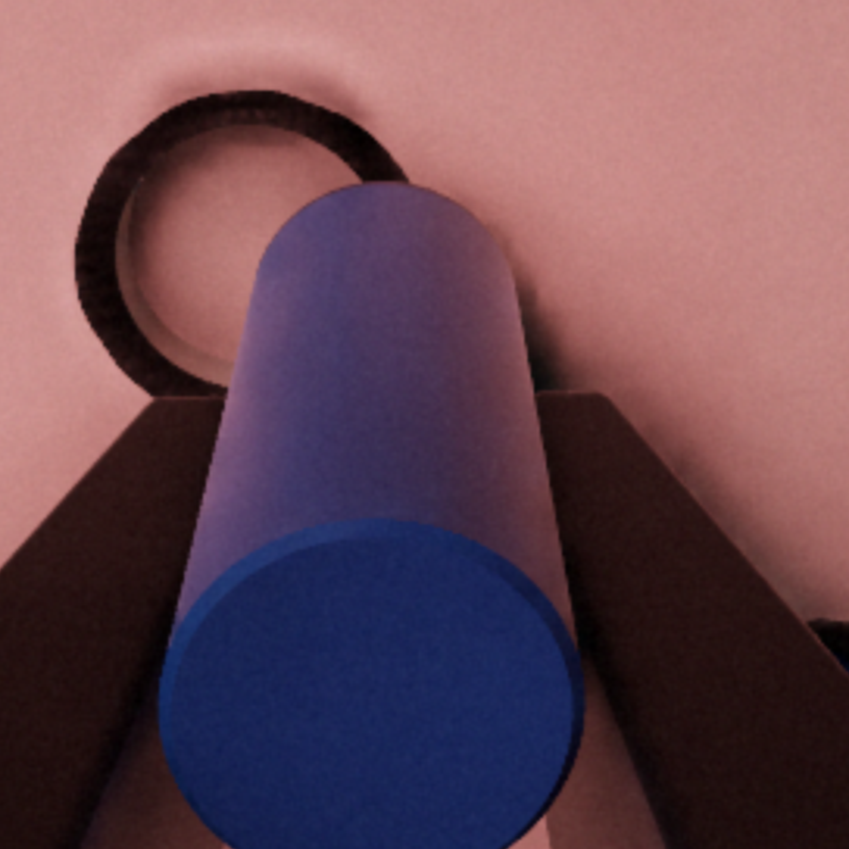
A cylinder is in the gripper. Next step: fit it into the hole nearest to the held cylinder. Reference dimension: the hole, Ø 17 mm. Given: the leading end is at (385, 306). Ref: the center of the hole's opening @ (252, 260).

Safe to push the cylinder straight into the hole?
No. Tilt the cylinder's back end 7 degrees up in the image, pivoting on its leading end. Shift the cylinder 8 mm left and 2 mm up in the image. Then slide it straight in.
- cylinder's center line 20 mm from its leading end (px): (381, 428)
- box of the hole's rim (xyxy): [114, 125, 389, 391]
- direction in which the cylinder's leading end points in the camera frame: [-0.08, -0.35, 0.93]
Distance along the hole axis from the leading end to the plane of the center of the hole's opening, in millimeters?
Can't tell exactly when looking along the axis: about 1 to 15 mm. A side view would help.
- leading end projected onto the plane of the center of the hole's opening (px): (383, 282)
